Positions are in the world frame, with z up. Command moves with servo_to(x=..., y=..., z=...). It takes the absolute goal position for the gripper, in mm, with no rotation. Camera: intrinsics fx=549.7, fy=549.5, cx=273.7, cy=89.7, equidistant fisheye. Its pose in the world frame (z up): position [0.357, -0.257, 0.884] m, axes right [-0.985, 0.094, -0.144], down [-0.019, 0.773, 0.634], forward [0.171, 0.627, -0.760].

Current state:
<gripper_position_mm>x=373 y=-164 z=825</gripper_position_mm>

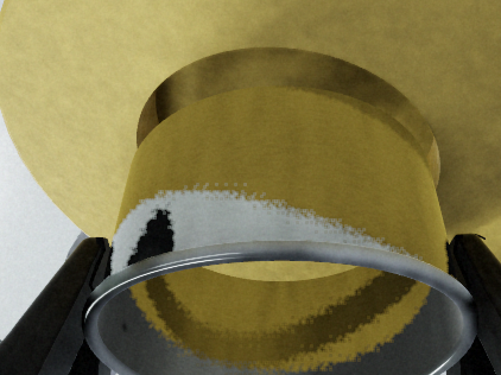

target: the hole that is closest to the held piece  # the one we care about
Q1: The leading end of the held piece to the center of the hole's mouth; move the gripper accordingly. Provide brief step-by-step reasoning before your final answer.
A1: Now at x=373 y=-164 z=825
Move by x=-1 y=-4 z=-5
x: 373 - 1 = 372
y: -164 - 4 = -168
z: 825 - 5 = 820
Answer: servo_to(x=372, y=-168, z=820)
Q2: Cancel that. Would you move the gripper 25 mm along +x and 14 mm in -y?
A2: servo_to(x=398, y=-178, z=825)
